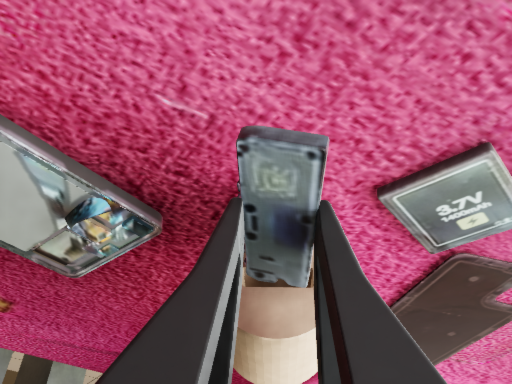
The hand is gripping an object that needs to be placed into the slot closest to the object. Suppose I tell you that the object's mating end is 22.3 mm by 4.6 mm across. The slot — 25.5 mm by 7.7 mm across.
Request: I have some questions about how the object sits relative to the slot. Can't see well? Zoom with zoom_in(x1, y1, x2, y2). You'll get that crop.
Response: zoom_in(160, 70, 430, 340)
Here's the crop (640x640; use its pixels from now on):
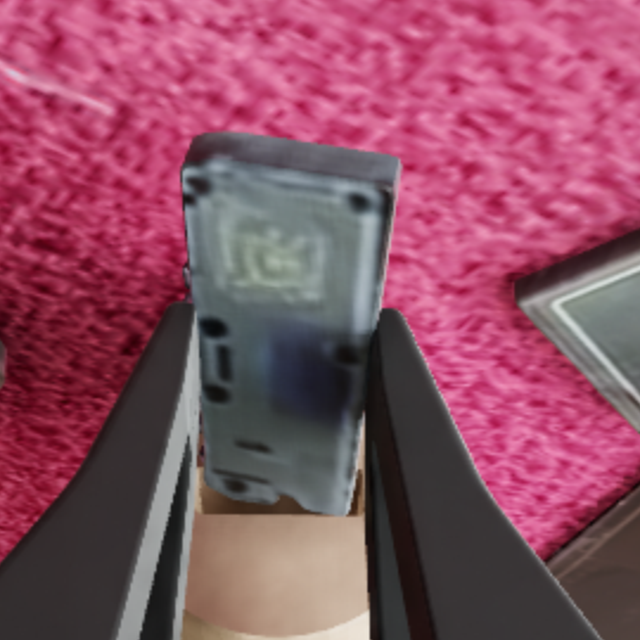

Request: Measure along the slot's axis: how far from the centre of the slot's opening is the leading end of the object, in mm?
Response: 4 mm

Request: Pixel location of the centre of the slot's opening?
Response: (275, 491)

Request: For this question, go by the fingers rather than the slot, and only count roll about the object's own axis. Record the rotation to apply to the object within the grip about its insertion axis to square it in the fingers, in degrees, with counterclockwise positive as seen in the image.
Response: +11°

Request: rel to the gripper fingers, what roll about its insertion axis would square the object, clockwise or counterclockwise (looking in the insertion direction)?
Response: counterclockwise

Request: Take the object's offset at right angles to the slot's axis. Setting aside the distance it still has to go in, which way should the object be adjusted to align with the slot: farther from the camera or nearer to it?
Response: Farther

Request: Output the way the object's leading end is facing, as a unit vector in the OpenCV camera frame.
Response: [0.02, 0.65, 0.76]

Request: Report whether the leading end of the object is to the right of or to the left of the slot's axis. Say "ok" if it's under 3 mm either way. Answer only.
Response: ok

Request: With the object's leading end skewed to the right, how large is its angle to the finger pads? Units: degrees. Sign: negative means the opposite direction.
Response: 0

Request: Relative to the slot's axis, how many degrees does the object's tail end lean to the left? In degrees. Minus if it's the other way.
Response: 0

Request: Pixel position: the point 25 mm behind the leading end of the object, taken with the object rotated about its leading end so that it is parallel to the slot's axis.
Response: (278, 395)

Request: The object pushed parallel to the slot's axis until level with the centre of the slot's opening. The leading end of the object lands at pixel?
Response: (278, 509)

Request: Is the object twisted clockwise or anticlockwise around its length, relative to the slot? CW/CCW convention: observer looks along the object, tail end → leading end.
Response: clockwise

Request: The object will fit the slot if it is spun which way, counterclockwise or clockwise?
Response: counterclockwise
